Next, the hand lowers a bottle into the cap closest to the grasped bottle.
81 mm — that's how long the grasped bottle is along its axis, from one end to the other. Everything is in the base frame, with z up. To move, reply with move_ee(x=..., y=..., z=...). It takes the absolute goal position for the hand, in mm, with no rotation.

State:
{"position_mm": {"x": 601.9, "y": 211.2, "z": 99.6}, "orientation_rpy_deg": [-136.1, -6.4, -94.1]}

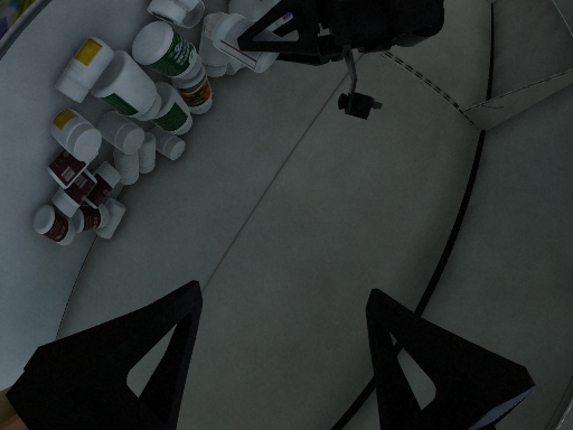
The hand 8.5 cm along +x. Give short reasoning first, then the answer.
Now at {"x": 601.9, "y": 211.2, "z": 99.6}
Move by {"x": 85.0, "y": 0.0, "z": 0.0}
x: 601.9 + 85.0 = 686.9
y: 211.2 + 0.0 = 211.2
z: 99.6 + 0.0 = 99.6
=> move_ee(x=686.9, y=211.2, z=99.6)
